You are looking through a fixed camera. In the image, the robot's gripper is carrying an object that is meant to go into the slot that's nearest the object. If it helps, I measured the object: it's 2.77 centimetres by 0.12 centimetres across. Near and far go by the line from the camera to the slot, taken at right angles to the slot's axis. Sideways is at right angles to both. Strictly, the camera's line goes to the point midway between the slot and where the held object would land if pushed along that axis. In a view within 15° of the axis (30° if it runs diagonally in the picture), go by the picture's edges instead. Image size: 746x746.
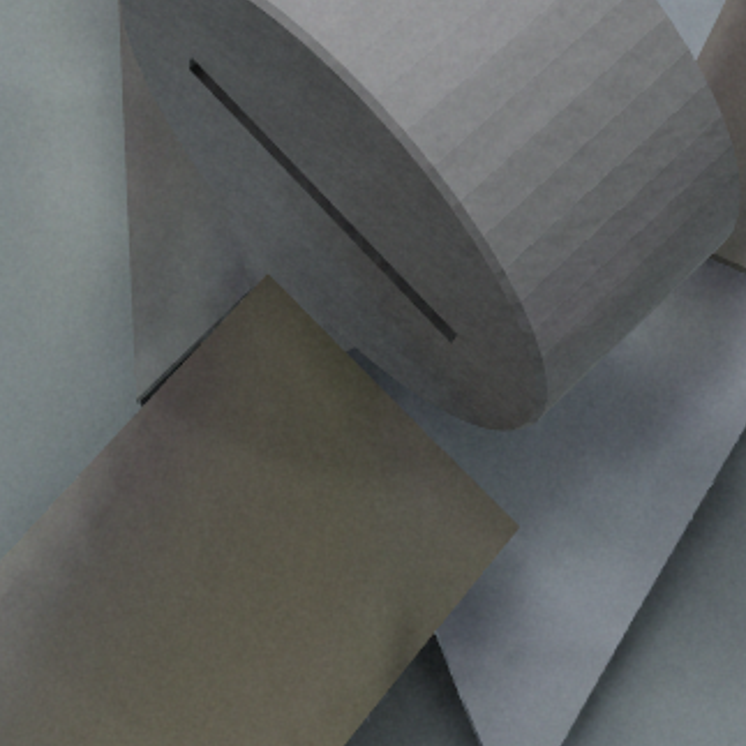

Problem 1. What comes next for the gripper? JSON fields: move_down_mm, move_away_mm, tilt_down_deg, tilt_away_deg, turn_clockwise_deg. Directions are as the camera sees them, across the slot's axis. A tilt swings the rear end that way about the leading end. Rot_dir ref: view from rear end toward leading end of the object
{"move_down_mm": -15.0, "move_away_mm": -10.0, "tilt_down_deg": -6, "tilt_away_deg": 15, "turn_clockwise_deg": -8}
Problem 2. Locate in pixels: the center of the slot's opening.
(320, 198)
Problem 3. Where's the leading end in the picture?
(394, 397)
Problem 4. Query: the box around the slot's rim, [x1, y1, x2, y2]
[189, 56, 457, 344]
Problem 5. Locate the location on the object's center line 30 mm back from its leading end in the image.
(156, 685)
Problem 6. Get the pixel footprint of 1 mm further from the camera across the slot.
3.9
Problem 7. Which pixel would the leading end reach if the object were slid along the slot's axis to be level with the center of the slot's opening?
(422, 371)
